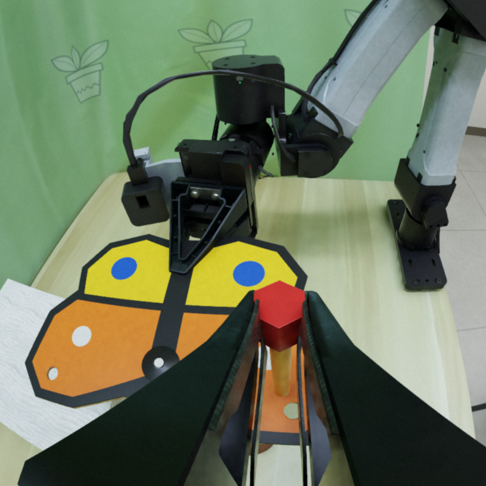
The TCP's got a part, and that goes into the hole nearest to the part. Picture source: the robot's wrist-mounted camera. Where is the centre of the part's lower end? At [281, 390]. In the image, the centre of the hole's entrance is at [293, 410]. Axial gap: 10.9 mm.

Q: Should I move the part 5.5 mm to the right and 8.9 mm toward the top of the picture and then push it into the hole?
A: No. That move goes the wrong way. Swing the part's upper end 3.9 deg toward the bottom of the picture, pivoting on its leading end. Shift the part 5.5 mm to the right and 8.9 mm toward the bottom of the picture. Then slide it straight in.
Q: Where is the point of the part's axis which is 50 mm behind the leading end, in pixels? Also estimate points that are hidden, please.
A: [280, 350]
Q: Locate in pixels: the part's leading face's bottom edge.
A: [281, 397]
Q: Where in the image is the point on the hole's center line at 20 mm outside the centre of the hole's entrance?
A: [293, 403]
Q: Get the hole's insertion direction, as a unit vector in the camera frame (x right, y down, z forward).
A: [0.02, 0.79, 0.61]
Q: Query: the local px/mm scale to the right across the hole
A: 1.9
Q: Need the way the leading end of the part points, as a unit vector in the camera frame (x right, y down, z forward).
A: [0.01, 0.83, 0.56]
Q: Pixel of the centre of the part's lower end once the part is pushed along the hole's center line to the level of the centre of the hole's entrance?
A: [282, 395]
